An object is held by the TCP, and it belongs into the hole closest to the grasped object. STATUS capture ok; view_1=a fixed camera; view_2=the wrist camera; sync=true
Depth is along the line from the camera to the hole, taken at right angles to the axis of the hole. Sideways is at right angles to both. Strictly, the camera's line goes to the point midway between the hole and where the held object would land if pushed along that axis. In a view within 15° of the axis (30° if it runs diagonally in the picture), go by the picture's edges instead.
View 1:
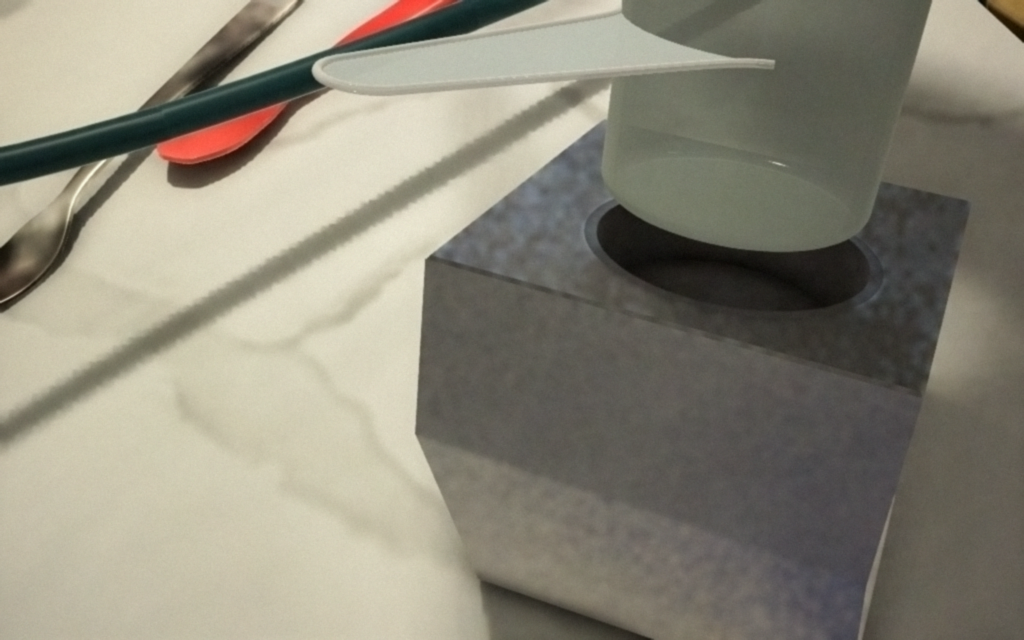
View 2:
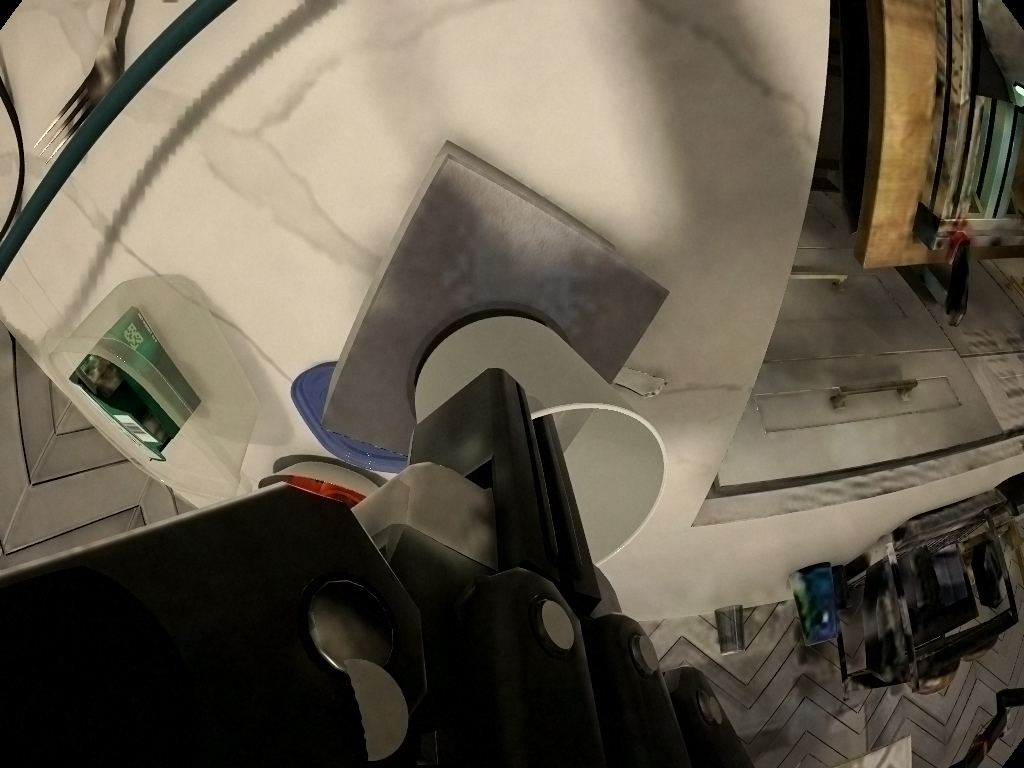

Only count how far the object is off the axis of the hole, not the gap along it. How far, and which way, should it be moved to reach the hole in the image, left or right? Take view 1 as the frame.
2 mm right
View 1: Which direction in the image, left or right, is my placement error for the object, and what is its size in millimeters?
Left, 2 mm
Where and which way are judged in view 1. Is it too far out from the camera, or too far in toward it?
Too far out from the camera, 2 mm.
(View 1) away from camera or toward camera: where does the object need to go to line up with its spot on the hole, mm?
toward camera, 2 mm
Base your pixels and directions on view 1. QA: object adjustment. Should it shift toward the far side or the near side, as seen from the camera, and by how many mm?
Near side, 2 mm
